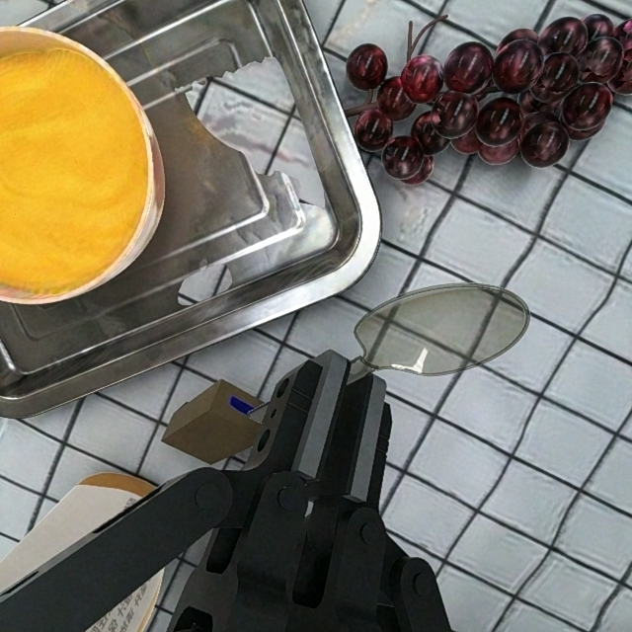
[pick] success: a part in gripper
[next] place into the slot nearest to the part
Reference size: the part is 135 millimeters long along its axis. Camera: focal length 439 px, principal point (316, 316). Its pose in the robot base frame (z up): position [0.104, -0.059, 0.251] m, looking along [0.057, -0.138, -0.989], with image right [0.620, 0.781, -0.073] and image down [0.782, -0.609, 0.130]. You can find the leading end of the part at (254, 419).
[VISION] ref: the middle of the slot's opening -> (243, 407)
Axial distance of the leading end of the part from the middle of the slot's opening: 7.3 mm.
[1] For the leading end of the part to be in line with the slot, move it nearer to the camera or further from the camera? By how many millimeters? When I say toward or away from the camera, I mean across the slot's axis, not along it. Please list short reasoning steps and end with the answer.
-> Leading end at (254, 419), slot at (243, 407)
Gap along the axis ≈ 7.3 mm
Pushed straight in, it lands at (246, 424)
Its miss has a component of 4.9 px nearer to the camera
Scale that way ≈ 1.91 px/mm
Offset = 4.9 / 1.91 = 2.6 mm
Answer: Further, 2.6 mm
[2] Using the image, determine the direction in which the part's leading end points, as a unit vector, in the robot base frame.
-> [0.04, -0.72, -0.69]
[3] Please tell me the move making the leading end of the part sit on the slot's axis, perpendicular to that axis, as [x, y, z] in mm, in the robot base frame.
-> [-6.5, 2.4, -3.5]
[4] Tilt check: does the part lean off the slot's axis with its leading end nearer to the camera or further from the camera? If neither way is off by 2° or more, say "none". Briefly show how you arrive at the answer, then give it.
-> Leading end at (254, 419)
50 mm back along its center line: (309, 391)
If it were straight, that would be at (324, 383)
The difference has a component of 16.2 px nearer to the camera
At about 2.08 px/mm, that's 16.2 / 2.08 = 7.8 mm
Its back end leans asin(7.8 / 50) = 9° that way, so its leading end points further from the camera
Answer: Further
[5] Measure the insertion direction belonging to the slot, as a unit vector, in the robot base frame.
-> [0.00, -0.82, -0.57]
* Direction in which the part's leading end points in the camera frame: [-0.49, 0.38, 0.78]
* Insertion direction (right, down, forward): [-0.60, 0.43, 0.68]
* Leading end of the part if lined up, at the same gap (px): (251, 402)
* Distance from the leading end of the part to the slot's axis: 7.7 mm
